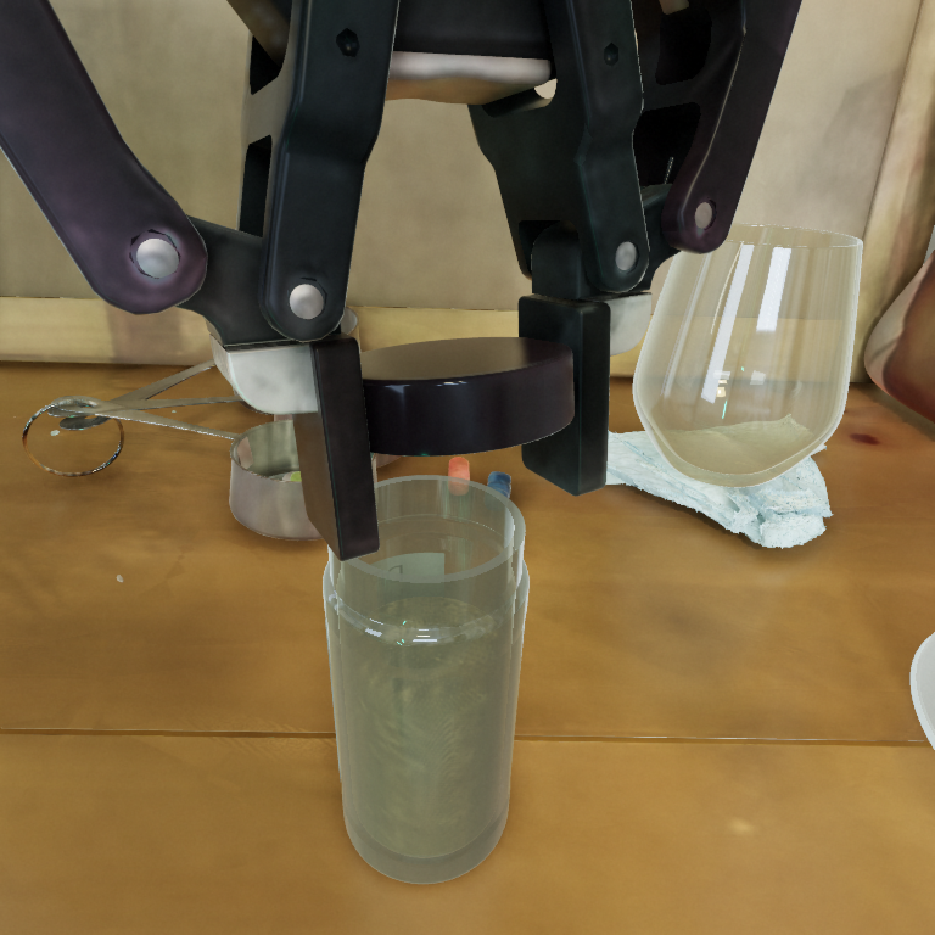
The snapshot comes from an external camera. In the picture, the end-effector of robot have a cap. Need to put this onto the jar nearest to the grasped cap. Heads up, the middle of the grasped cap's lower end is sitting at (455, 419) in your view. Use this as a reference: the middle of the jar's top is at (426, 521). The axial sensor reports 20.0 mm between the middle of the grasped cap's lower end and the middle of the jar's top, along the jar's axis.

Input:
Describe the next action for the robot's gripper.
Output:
Tilt the cap's upper end 6° to the right and 9° toward the viewer, pivoting on its bottom. Move the cap 5 mm to the left and 4 mm toward the viewer. Then slide it straight on.
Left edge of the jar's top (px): (327, 521)
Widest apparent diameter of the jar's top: 200 px
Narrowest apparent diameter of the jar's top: 108 px
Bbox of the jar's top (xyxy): [326, 474, 525, 583]
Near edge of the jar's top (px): (424, 583)
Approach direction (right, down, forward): [-0.03, 0.88, 0.47]
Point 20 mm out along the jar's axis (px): (426, 428)
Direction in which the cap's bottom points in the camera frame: [0.07, 0.94, 0.33]
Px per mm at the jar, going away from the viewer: 2.8
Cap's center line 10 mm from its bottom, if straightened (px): (456, 368)
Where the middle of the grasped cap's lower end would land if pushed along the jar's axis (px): (453, 510)
